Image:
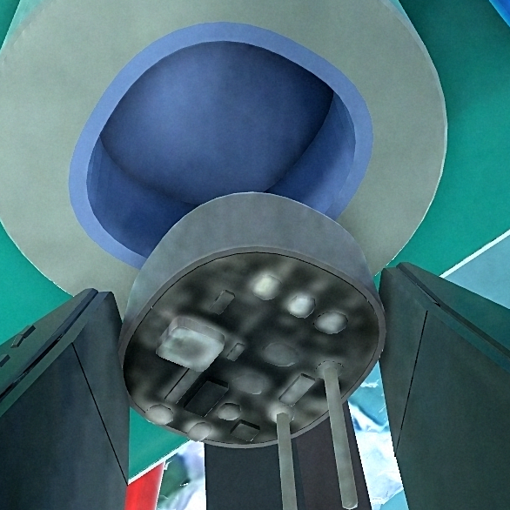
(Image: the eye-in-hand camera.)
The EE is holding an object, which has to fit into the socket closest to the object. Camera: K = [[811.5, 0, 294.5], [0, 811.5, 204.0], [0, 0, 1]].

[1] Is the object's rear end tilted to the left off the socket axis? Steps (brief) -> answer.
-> Leading end at (247, 289)
20 mm back along its center line: (254, 435)
If it were straight, that would be at (263, 437)
The difference has a component of 9.0 px to the left
At about 11.16 px/mm, that's 9.0 / 11.16 = 0.8 mm
Its rear end leans asin(0.8 / 20) = 2° that way, so its leading end points to the right
=> yes
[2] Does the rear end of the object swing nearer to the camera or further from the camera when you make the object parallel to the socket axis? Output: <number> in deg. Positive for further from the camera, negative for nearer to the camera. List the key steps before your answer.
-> If it were straight, the object would be seen about 42° from end-on
It's seen about 41° from end-on
Its rear end leans 42 - 41 = 1° nearer to the camera, so its leading end points further from the camera
=> +1
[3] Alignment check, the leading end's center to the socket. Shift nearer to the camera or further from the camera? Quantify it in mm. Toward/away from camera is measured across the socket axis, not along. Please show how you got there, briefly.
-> Leading end at (247, 289), socket at (221, 170)
Gap along the axis ≈ 6.1 mm
Pushed straight in, it lands at (243, 254)
Its miss has a component of 85.5 px further from the camera
Scale that way ≈ 7.21 px/mm
Offset = 85.5 / 7.21 = 11.9 mm
=> 11.9 mm nearer
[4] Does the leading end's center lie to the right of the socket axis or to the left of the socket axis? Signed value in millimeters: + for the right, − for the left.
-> +1.5
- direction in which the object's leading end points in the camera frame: [-0.08, -0.57, 0.82]
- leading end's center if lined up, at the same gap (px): (224, 203)
